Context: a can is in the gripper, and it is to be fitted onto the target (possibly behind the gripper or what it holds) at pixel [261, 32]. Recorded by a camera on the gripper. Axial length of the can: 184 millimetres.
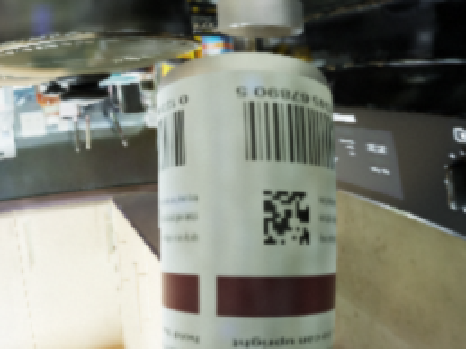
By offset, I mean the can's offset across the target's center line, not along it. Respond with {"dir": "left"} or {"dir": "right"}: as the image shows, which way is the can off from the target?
{"dir": "left"}
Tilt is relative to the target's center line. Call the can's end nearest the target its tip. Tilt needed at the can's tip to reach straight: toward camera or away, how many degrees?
Toward, 15°
